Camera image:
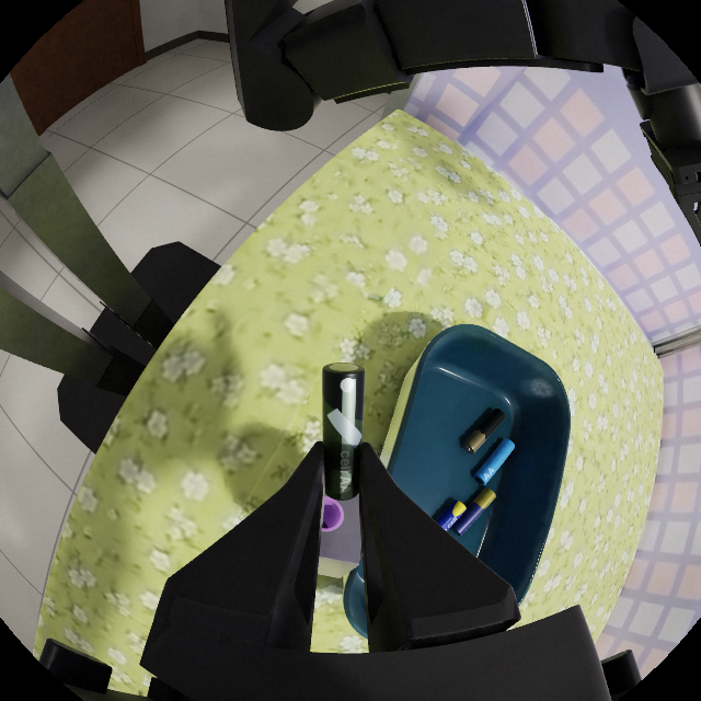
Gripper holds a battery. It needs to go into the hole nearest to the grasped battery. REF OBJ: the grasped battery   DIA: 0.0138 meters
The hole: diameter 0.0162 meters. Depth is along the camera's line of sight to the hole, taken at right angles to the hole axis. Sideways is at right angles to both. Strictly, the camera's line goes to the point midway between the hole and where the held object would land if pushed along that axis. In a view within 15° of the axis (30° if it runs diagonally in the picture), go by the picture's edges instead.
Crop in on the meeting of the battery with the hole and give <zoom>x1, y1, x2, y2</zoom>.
<zoom>230, 330, 490, 590</zoom>
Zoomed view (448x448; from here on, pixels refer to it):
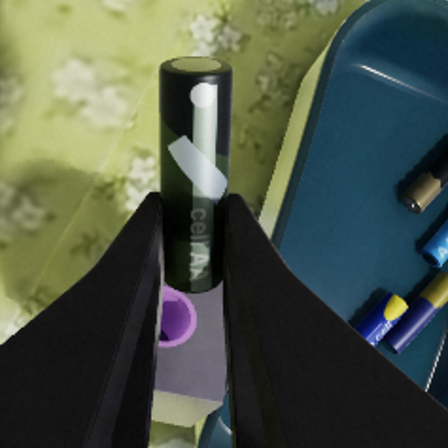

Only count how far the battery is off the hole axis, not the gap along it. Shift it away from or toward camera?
Away

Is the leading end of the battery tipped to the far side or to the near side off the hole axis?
Near side

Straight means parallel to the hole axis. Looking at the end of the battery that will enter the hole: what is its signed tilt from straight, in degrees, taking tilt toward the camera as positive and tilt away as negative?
18.1°

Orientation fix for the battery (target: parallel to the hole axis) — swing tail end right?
Yes

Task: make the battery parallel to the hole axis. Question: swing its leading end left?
Yes
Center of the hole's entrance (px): [163, 315]
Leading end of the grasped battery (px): [192, 280]
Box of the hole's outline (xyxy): [134, 291, 191, 341]
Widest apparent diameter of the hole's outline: 57 px
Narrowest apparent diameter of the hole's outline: 49 px
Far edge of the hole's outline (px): [175, 294]
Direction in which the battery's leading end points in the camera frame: [-0.02, 0.98, 0.21]
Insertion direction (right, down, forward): [-0.26, 0.78, 0.57]
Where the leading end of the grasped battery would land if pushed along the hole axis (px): [161, 333]
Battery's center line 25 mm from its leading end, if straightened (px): [225, 223]
